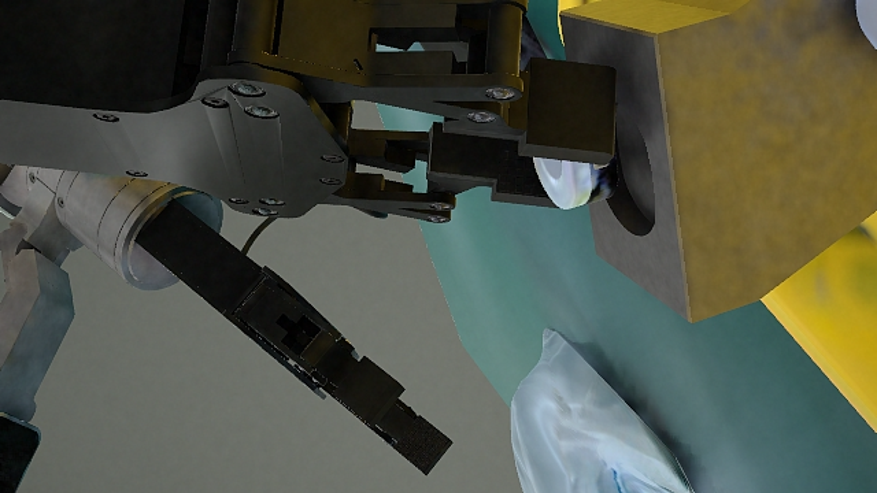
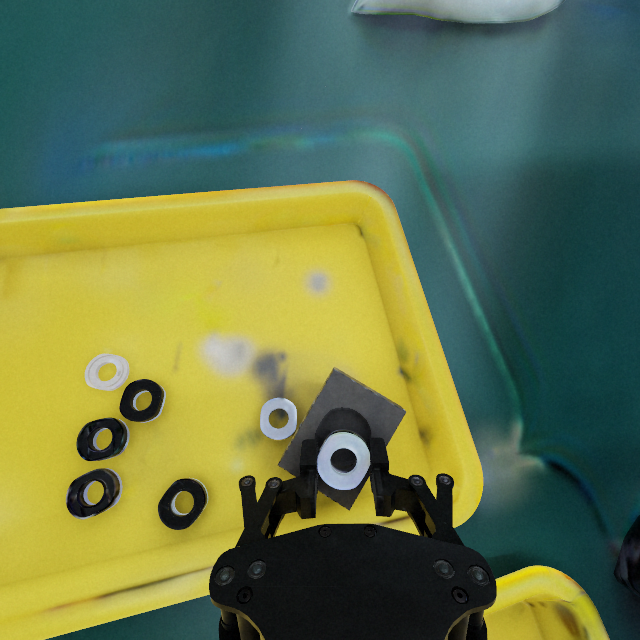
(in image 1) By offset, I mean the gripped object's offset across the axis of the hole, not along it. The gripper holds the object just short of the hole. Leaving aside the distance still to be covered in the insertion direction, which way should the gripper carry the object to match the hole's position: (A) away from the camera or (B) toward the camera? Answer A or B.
B
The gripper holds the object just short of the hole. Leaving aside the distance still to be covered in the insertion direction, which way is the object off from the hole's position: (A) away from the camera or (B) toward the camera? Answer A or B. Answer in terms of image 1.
A
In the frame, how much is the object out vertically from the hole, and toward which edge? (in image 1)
8 mm, toward the top edge
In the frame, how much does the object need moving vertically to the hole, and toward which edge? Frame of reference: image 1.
8 mm, toward the bottom edge
